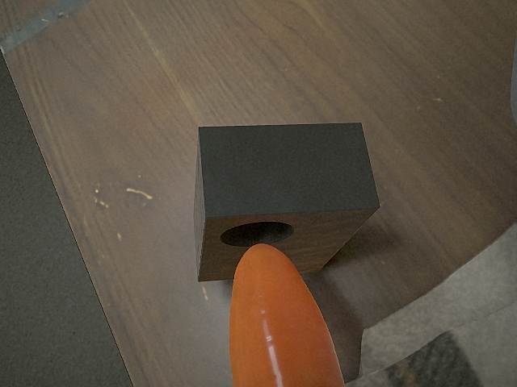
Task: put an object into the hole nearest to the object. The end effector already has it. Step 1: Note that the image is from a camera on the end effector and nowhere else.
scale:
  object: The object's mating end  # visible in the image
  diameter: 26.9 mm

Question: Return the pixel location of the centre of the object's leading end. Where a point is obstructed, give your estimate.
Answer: [258, 244]
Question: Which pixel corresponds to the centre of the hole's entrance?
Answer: [257, 234]
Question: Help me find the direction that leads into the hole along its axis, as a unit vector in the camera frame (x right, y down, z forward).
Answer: [-0.11, -0.92, 0.39]
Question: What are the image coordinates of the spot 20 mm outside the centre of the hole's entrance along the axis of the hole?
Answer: [262, 283]
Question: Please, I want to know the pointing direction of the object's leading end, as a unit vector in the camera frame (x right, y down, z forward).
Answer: [-0.20, -0.90, 0.39]
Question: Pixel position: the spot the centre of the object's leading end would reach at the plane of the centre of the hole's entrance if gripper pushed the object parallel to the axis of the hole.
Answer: [256, 231]
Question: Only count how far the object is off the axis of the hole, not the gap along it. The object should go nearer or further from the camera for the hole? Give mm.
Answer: Further, 4.8 mm.
